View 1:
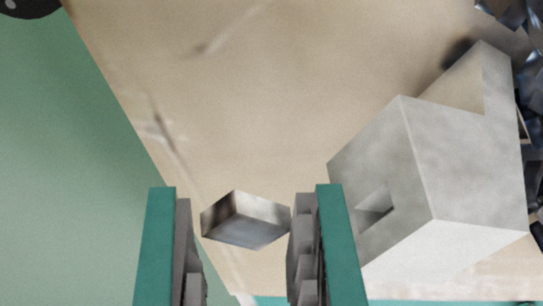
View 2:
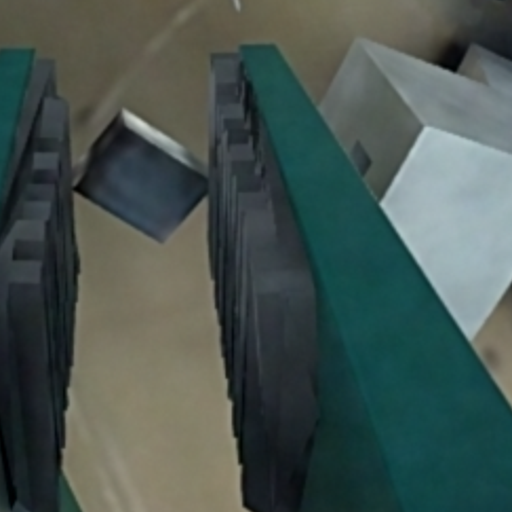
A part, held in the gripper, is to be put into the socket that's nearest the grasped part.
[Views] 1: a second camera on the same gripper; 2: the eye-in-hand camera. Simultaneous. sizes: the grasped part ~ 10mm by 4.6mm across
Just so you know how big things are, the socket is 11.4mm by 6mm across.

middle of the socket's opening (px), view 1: (372, 208)
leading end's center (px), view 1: (273, 229)
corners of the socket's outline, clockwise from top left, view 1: (353, 208), (386, 180), (394, 209), (359, 235)
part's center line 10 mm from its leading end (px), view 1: (231, 217)
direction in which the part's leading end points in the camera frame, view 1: [0.74, 0.29, 0.60]
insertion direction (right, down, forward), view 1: [0.88, 0.15, 0.46]
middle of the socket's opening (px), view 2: (343, 188)
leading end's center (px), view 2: (186, 204)
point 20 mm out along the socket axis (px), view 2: (199, 140)
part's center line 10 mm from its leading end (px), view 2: (118, 162)
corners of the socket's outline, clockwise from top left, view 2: (357, 138), (372, 162), (328, 237), (316, 212)
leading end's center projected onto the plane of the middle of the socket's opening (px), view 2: (323, 246)
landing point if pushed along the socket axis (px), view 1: (355, 238)
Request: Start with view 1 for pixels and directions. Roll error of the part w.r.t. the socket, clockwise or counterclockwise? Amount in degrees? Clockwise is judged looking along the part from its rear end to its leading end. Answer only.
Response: counterclockwise, 1°
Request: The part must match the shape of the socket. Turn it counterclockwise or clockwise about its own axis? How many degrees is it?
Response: clockwise, 1°
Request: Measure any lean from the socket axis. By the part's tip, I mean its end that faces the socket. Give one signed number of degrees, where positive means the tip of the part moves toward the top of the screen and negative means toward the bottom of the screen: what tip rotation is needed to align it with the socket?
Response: 8
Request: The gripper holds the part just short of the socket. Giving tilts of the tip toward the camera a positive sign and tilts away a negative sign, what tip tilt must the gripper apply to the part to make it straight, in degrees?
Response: +11°
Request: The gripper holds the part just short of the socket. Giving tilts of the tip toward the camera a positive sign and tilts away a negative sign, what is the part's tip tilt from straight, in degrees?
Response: -11°
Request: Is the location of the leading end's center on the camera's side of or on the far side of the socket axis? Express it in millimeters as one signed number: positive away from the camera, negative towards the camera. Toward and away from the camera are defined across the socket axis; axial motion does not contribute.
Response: 4.4
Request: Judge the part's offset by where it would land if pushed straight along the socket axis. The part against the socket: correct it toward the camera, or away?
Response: toward the camera
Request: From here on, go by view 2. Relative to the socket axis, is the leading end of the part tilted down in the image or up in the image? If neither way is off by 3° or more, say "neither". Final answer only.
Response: down
